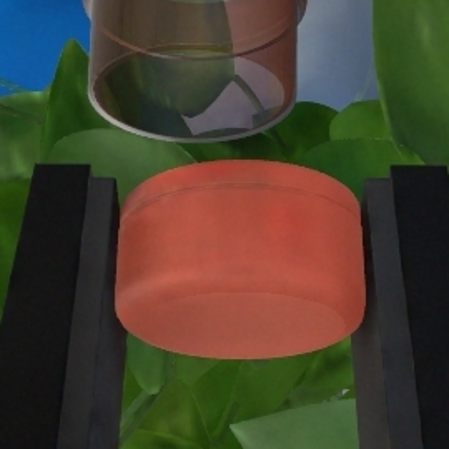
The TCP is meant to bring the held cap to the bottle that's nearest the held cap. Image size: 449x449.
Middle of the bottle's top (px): (192, 97)
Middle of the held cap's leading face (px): (240, 210)
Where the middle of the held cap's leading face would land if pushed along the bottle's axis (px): (240, 135)
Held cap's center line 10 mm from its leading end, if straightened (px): (239, 287)
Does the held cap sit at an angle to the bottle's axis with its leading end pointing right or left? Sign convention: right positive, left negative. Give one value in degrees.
-1
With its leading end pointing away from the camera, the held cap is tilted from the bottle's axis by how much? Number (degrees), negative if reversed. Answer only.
+1
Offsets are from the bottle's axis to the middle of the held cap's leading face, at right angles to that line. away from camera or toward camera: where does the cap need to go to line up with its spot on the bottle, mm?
toward camera, 10 mm
